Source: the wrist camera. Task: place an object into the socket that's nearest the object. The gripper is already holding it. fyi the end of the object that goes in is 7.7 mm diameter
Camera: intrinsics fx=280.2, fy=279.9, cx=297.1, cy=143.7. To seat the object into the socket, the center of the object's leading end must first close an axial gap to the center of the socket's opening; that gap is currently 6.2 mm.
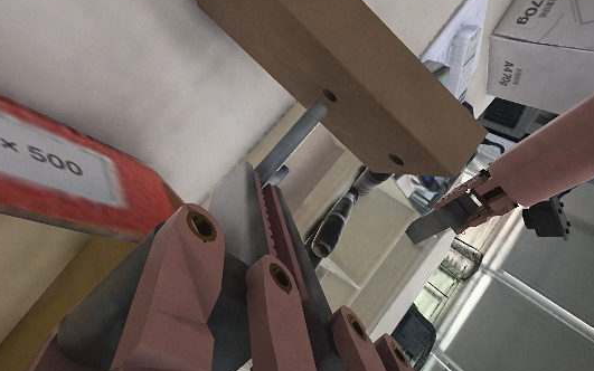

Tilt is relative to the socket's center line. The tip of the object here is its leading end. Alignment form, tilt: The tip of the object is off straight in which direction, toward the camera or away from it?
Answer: The tip is off straight by 5° toward the camera.
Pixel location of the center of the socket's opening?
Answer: (329, 95)
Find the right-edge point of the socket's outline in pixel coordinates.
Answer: (336, 101)
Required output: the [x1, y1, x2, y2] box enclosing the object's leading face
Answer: [315, 99, 328, 111]
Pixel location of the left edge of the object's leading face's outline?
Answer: (315, 99)
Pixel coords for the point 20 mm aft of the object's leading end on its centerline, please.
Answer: (292, 139)
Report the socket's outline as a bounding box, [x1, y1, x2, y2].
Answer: [322, 88, 337, 102]
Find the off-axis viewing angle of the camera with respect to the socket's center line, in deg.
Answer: 67
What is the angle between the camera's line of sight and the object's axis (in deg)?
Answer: 74
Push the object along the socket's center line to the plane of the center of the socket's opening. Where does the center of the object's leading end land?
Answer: (330, 96)
